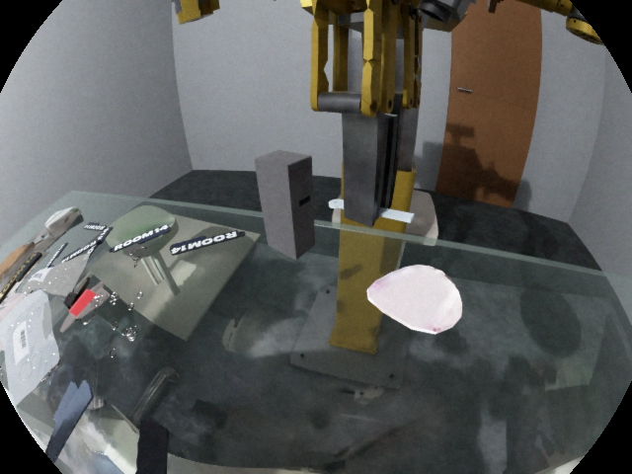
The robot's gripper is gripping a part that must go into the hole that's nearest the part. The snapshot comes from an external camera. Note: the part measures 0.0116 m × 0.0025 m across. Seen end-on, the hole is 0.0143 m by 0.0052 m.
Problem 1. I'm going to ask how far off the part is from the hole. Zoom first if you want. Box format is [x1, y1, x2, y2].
[260, 140, 360, 240]
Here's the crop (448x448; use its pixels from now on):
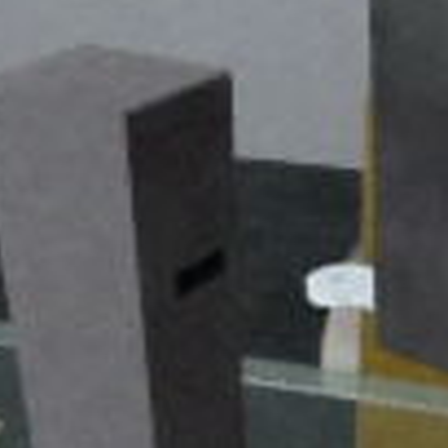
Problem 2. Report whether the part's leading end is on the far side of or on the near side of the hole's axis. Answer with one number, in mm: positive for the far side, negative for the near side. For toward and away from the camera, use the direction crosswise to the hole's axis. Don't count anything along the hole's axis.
-3.4
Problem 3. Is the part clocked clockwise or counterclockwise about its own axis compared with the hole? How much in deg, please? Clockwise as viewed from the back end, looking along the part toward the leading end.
Unclear from this view: somewhere between 22 degrees clockwise and 7 degrees counterclockwise. I'd look again from closer, or from another side.
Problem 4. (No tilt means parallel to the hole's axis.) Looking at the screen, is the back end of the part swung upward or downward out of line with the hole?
upward
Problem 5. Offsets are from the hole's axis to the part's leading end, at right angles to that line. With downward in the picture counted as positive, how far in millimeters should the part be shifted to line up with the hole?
+5.3 mm
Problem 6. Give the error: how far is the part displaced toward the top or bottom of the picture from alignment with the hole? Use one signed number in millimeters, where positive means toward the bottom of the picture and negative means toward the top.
-5.3 mm
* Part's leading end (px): [313, 279]
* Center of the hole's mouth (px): [201, 272]
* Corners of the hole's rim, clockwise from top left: [175, 274], [224, 246], [225, 270], [177, 299]
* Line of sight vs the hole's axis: 53 degrees
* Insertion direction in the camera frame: [-0.79, -0.34, 0.51]
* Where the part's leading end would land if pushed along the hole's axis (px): [199, 242]
